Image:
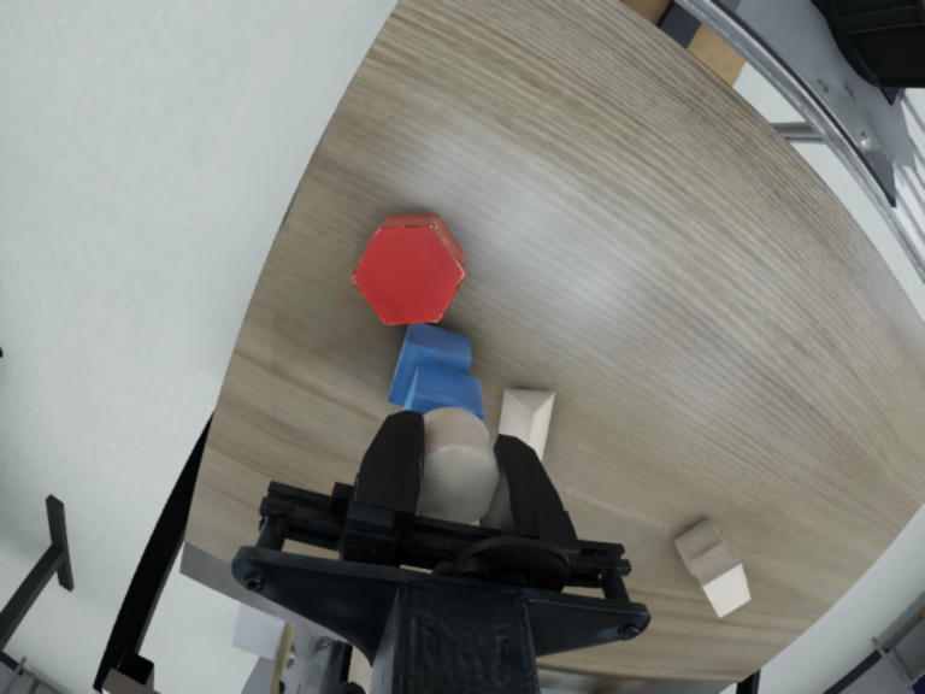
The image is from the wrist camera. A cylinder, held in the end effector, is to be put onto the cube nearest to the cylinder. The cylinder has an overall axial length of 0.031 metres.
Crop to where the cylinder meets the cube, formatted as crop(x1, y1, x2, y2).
crop(350, 330, 560, 540)
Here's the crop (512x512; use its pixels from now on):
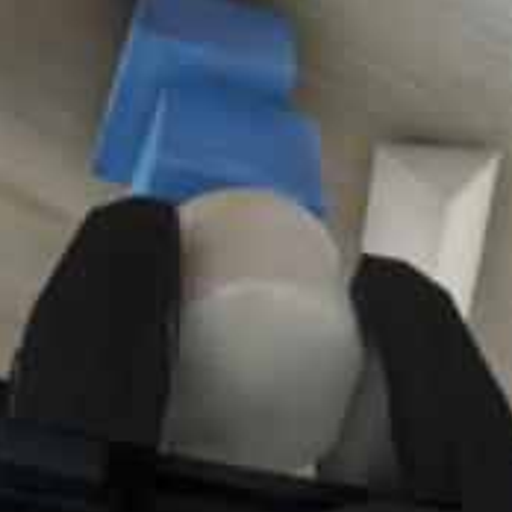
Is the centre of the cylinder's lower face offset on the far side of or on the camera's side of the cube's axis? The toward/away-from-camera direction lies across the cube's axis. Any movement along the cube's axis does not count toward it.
Camera's side
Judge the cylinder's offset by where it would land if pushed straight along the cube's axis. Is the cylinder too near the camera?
Yes
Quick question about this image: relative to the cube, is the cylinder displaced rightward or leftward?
It's displaced rightward.
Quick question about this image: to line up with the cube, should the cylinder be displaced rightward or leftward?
It should be displaced leftward.
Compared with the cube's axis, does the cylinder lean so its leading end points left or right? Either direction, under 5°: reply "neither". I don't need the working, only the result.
neither
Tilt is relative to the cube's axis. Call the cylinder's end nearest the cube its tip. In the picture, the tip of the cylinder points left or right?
left
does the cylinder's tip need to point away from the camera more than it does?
no
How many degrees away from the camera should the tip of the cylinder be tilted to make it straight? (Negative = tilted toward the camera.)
-7°
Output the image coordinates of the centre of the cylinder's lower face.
[240, 276]
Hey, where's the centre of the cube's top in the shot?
[214, 258]
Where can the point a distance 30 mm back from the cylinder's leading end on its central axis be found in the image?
[252, 385]
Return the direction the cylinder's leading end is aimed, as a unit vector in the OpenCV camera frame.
[-0.08, -0.26, 0.96]
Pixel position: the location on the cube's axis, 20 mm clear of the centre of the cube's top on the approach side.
[211, 336]
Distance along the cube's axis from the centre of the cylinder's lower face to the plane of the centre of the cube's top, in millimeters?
8 mm
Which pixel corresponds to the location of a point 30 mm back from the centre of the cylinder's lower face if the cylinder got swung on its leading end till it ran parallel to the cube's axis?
[240, 409]
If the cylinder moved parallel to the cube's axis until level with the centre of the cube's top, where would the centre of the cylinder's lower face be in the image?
[240, 246]
